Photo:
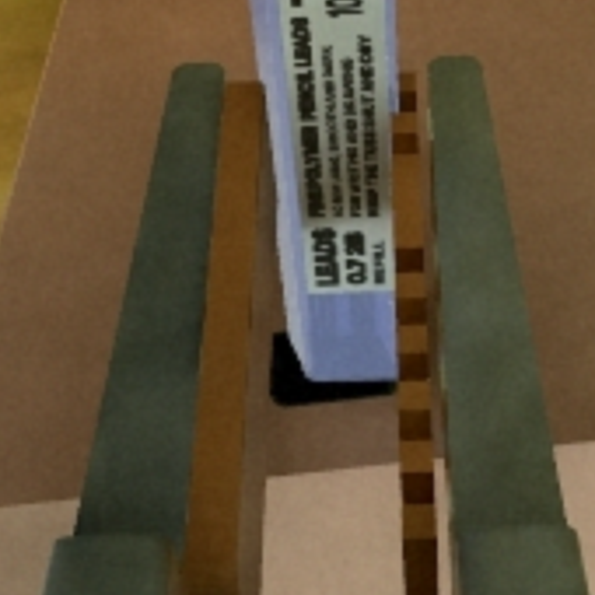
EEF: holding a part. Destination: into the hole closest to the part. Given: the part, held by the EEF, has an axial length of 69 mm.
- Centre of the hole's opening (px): [324, 363]
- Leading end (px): [346, 356]
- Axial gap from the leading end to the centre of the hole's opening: 4.2 mm
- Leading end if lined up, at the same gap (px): [315, 334]
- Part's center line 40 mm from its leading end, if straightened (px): [246, 19]
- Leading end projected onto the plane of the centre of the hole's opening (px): [355, 385]
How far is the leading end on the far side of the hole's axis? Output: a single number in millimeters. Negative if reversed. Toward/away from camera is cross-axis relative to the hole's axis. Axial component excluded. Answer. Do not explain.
-3.5
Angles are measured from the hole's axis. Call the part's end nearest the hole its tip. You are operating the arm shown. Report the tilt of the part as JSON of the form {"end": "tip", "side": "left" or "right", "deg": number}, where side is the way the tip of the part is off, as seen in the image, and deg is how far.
{"end": "tip", "side": "left", "deg": 7}
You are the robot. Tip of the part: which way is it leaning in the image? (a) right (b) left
b
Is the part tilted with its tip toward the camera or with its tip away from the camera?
It's tilted 8° with its tip away from the camera.
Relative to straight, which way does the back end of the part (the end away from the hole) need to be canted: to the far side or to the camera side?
Far side
